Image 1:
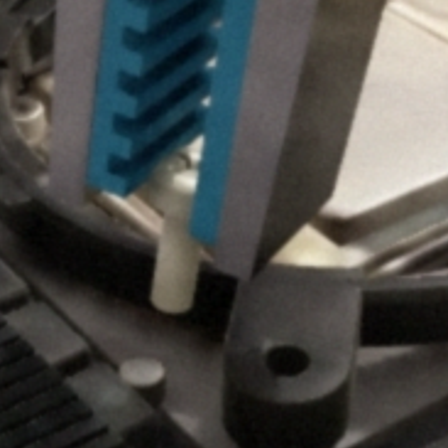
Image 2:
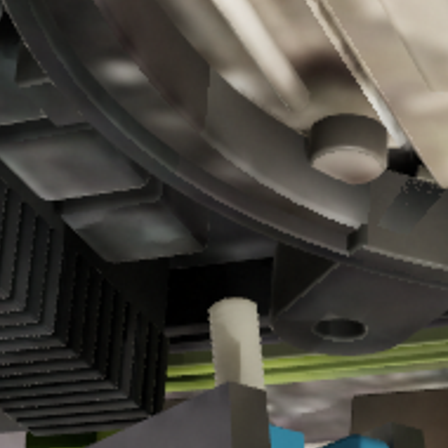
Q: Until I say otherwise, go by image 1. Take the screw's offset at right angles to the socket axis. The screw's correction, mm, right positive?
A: 11 mm
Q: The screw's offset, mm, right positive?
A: -11 mm
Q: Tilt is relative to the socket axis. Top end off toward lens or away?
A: away
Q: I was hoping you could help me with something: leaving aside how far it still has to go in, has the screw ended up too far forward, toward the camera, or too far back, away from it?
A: back
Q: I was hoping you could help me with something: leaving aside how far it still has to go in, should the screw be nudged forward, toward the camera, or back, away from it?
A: forward
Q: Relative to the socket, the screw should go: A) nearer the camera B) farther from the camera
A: A
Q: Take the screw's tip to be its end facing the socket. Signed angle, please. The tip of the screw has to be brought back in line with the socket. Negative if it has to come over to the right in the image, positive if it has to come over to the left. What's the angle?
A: -9°
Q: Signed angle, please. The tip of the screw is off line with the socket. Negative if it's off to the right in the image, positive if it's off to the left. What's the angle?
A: 9°
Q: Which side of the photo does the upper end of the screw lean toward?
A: The right.
